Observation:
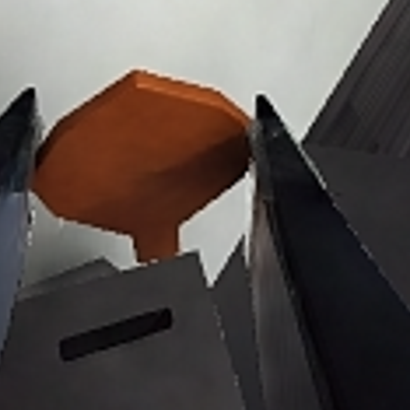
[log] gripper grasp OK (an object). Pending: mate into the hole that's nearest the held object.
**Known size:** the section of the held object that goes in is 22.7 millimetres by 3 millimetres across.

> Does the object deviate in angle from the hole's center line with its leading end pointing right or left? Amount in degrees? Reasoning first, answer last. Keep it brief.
Leading end at (157, 251)
50 mm back along its center line: (139, 109)
If it were straight, that would be at (239, 121)
The difference has a component of 98.0 px left
At about 7.44 px/mm, that's 98.0 / 7.44 = 13.2 mm
Its back end leans asin(13.2 / 50) = 15° that way, so its leading end points right
So: 15° right
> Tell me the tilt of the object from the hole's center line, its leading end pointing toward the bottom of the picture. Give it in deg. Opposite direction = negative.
1
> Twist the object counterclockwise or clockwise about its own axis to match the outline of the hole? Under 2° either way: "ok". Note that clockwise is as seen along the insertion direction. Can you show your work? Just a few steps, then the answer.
Across its leading end, its midline runs from (135, 256) to (179, 247)
Matched to the hole, that would run from (136, 259) to (178, 244)
So it's rolled about 7° clockwise
So: Counterclockwise
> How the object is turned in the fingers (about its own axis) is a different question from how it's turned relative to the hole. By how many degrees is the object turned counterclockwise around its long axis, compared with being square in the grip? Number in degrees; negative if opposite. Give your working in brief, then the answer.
Across its leading end, its midline runs from (135, 256) to (179, 247)
Square in the fingers, that would run from (135, 251) to (179, 252)
So it's rolled about 12° counterclockwise
So: 12
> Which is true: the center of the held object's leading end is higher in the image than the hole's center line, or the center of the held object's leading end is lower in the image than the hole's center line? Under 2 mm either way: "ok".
Higher
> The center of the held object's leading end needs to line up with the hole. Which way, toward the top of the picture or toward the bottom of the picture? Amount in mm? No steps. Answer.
6.0 mm down
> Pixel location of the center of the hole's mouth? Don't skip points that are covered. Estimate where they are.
(117, 333)
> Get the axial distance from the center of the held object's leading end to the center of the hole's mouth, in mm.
29.1
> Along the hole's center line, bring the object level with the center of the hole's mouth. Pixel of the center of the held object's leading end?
(127, 299)
